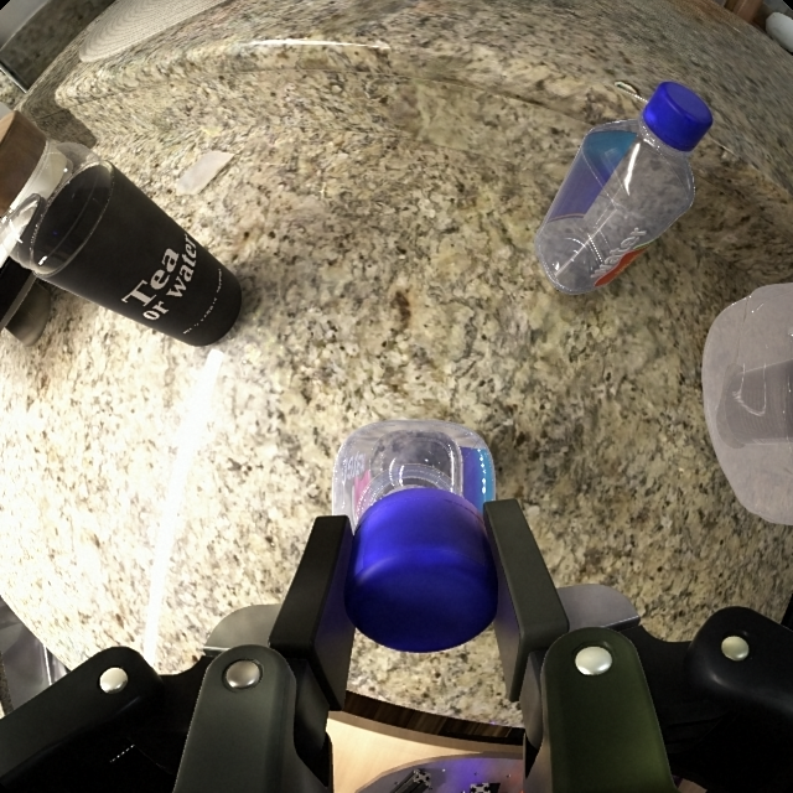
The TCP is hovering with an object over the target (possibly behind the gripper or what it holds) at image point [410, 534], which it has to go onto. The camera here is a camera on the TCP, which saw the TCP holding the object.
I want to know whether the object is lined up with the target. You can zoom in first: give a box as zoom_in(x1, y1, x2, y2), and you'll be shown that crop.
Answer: zoom_in(330, 430, 540, 640)
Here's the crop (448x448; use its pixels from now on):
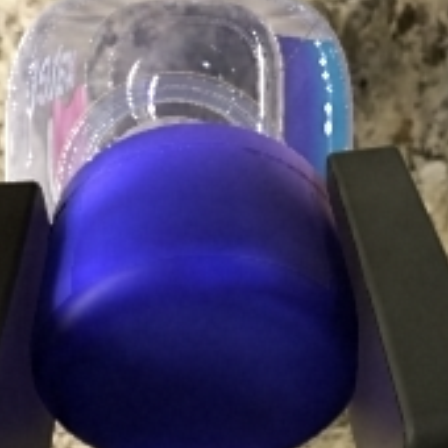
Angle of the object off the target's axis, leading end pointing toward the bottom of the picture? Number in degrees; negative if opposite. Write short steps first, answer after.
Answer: Leading end at (195, 243)
20 mm back along its center line: (199, 379)
If it were straight, that would be at (193, 305)
The difference has a component of 81.4 px toward the bottom of the picture
At about 10.41 px/mm, that's 81.4 / 10.41 = 7.8 mm
Its back end leans asin(7.8 / 20) = 23° that way, so its leading end points toward the top of the picture
Answer: -23
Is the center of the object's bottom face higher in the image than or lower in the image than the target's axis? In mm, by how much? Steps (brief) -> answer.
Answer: Leading end at (195, 243), target at (171, 221)
Gap along the axis ≈ 8.5 mm
Pushed straight on, it lands at (195, 224)
Its miss has a component of 2.3 px toward the bottom of the picture
Scale that way ≈ 8.11 px/mm
Offset = 2.3 / 8.11 = 0.3 mm
Answer: Lower, 0.3 mm
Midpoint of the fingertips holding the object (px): (194, 242)
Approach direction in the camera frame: [0.07, 0.12, 0.99]
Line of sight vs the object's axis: 39 deg
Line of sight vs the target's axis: 14 deg
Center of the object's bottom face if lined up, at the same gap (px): (168, 240)
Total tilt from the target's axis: 23 deg
